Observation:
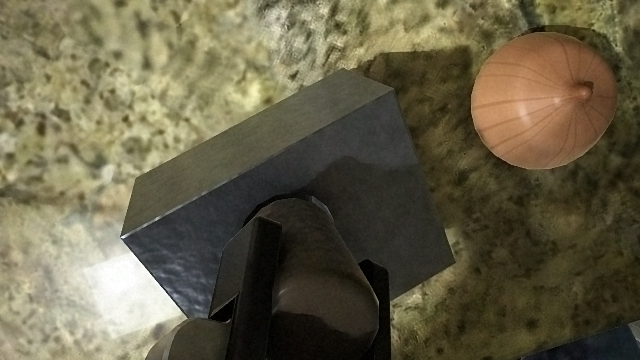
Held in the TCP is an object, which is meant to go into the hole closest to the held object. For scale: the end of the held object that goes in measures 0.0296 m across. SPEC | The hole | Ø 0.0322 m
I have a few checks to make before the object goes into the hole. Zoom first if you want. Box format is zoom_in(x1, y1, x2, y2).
zoom_in(140, 130, 370, 360)
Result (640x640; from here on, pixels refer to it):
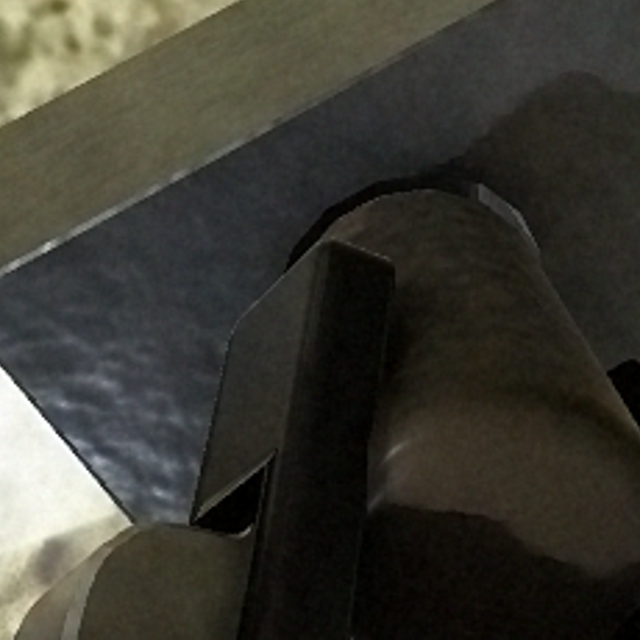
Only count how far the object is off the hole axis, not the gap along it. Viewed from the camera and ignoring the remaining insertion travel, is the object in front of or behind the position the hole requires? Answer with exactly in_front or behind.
in_front
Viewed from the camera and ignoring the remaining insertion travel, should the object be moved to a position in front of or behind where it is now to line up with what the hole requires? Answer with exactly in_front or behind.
behind
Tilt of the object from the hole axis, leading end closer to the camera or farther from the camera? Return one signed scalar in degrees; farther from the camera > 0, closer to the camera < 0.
+3
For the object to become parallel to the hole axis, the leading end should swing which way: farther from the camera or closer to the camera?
closer
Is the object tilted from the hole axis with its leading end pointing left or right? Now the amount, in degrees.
2° right
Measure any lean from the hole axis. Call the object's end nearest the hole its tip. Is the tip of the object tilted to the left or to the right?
The tip is tilted to the right.
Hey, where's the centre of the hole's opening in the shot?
x=413, y=298
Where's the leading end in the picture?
x=411, y=294
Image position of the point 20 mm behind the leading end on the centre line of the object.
x=444, y=384
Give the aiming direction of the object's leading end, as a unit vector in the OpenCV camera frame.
[-0.24, -0.34, 0.91]
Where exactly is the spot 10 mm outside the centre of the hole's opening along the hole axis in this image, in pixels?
x=433, y=342
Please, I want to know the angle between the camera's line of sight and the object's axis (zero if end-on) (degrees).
29
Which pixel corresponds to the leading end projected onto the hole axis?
x=417, y=306
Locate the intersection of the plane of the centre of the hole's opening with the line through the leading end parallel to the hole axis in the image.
x=407, y=286
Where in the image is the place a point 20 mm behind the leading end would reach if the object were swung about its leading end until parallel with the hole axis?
x=454, y=389
